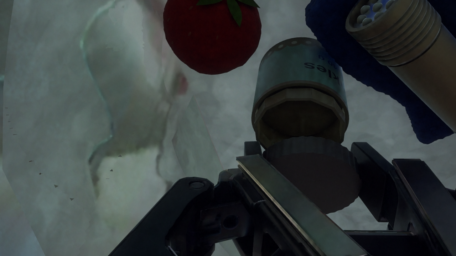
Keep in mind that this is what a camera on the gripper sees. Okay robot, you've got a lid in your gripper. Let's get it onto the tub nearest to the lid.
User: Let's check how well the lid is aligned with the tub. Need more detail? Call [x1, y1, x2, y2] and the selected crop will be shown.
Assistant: [210, 56, 410, 256]
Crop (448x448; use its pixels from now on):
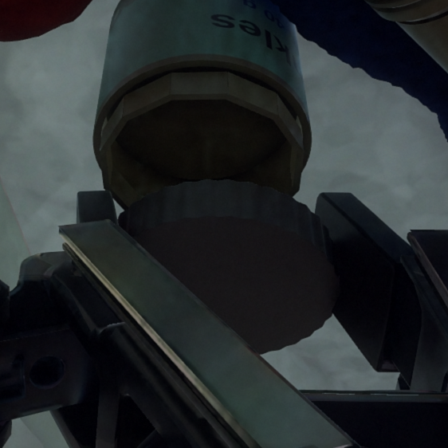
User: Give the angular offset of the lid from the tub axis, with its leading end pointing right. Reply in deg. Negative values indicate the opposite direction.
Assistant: 0
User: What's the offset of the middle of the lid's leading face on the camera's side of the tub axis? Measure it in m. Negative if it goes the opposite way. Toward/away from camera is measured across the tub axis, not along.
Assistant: -0.0179
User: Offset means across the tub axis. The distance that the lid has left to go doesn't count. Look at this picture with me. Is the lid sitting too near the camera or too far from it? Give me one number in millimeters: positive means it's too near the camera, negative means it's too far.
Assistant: -17.9 mm
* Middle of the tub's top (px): (198, 172)
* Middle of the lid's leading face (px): (215, 257)
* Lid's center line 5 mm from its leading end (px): (216, 275)
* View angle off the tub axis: 44 degrees
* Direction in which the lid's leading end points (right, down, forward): [0.15, -0.69, 0.71]
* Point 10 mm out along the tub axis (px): (198, 206)
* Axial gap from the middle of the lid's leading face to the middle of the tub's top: 0.0084 m
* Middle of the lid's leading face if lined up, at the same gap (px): (198, 201)
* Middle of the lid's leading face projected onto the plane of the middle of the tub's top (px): (215, 228)
